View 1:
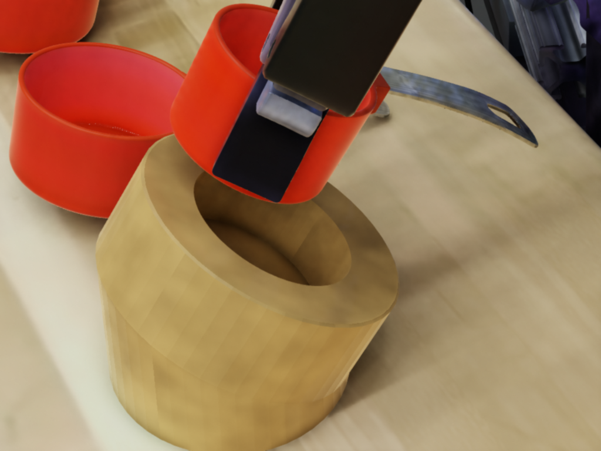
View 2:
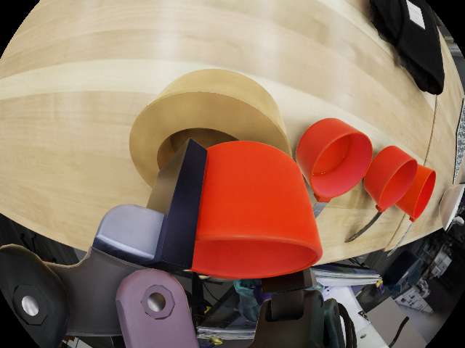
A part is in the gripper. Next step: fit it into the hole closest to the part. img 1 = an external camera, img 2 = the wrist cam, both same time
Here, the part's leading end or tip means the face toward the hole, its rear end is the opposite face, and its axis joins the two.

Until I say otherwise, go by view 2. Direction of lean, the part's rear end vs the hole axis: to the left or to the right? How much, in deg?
Right, 1 deg

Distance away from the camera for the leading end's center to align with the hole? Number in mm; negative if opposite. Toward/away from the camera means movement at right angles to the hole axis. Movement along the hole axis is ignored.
8.2

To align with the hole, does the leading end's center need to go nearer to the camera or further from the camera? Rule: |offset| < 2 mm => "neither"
Further
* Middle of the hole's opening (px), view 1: (273, 224)
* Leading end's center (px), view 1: (243, 153)
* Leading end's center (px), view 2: (242, 184)
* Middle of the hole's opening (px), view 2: (205, 171)
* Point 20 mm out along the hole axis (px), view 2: (198, 204)
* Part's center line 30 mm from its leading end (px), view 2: (240, 251)
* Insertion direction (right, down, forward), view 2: [0.08, -0.74, 0.67]
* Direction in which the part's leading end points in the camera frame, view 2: [0.05, -0.74, 0.67]
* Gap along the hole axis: 11.6 mm
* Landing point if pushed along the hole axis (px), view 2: (243, 165)
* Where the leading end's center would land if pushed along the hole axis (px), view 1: (225, 182)

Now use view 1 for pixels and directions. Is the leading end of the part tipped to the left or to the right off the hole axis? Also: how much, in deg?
Right, 1 deg
